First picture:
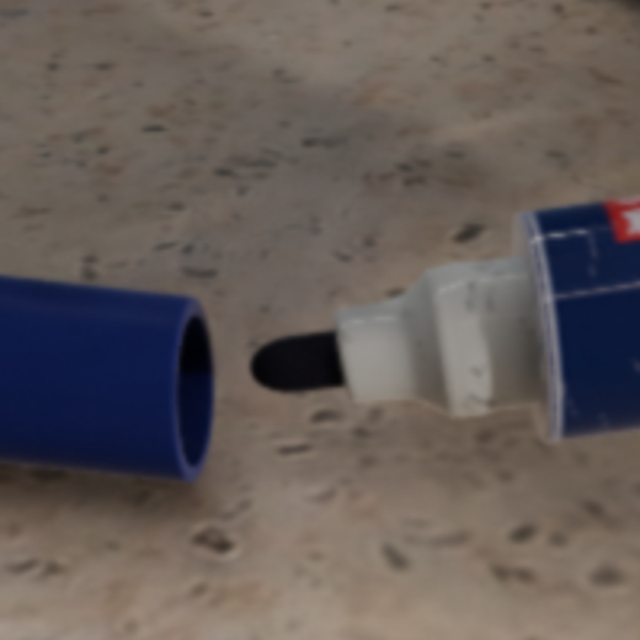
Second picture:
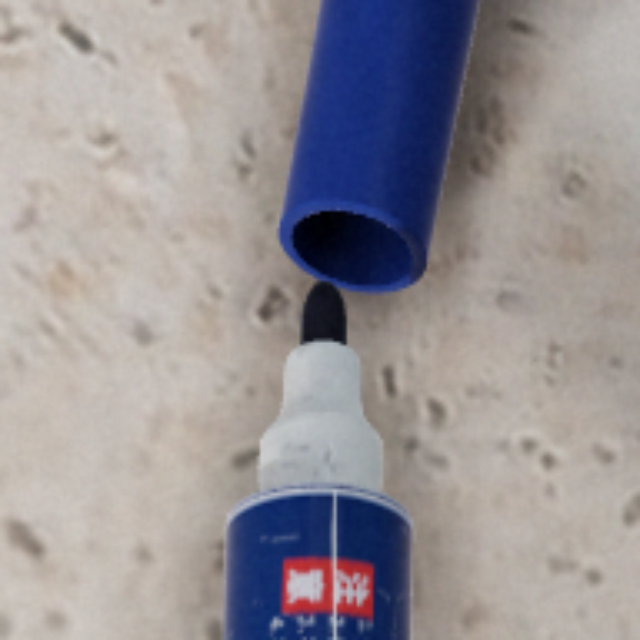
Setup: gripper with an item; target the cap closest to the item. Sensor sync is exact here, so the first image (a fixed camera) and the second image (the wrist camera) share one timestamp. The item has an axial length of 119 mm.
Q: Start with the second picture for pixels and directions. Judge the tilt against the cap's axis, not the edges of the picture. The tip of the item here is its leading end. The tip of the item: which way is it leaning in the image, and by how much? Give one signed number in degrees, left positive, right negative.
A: 10°
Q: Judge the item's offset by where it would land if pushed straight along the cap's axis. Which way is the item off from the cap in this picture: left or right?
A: left
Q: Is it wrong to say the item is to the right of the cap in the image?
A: Yes
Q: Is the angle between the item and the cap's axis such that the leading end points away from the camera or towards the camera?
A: away
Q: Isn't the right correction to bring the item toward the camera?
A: No
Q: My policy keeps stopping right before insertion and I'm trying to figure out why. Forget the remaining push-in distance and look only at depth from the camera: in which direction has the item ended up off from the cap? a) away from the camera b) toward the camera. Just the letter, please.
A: b
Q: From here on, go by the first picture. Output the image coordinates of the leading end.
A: (250, 370)
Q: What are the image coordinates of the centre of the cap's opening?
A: (195, 392)
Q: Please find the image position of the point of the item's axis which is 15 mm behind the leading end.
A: (427, 346)
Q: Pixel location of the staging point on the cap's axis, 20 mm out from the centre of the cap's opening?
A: (425, 416)
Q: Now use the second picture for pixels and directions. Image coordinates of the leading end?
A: (324, 284)
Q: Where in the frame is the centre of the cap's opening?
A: (352, 251)
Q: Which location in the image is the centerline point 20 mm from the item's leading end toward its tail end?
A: (320, 489)
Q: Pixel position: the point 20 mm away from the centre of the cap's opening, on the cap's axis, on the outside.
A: (312, 460)
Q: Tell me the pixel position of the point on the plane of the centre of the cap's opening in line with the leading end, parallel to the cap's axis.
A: (335, 224)
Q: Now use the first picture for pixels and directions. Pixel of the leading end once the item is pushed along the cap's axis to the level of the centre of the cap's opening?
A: (185, 363)
